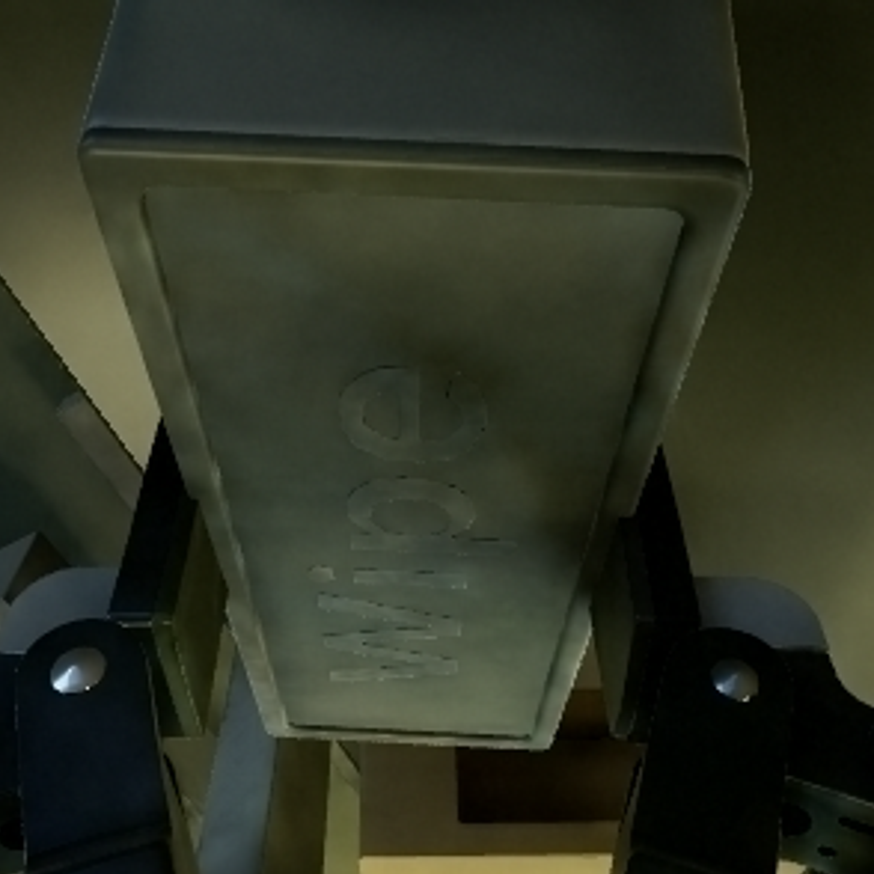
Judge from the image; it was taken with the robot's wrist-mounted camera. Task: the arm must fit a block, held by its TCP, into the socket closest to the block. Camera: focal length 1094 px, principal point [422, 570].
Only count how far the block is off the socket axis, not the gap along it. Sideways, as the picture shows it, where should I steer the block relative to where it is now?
Further right

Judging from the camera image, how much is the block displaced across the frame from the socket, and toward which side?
33.6 mm toward the left

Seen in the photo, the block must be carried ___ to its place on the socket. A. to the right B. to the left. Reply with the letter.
A

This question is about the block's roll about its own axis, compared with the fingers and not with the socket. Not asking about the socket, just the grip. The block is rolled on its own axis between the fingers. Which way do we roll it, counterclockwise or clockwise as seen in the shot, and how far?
Counterclockwise, 3°

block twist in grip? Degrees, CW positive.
+3°

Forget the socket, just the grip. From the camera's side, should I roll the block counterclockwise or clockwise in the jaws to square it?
counterclockwise

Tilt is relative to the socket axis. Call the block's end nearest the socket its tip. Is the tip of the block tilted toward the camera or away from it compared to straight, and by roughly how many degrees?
Away from the camera, 4°

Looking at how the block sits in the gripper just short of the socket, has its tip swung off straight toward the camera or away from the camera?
Its tip has swung 4° away from the camera.

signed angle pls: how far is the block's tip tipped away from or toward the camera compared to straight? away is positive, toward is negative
+4°

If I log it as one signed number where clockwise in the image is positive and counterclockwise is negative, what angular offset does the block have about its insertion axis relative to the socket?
3°

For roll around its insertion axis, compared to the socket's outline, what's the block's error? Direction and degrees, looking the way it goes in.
Clockwise 3°
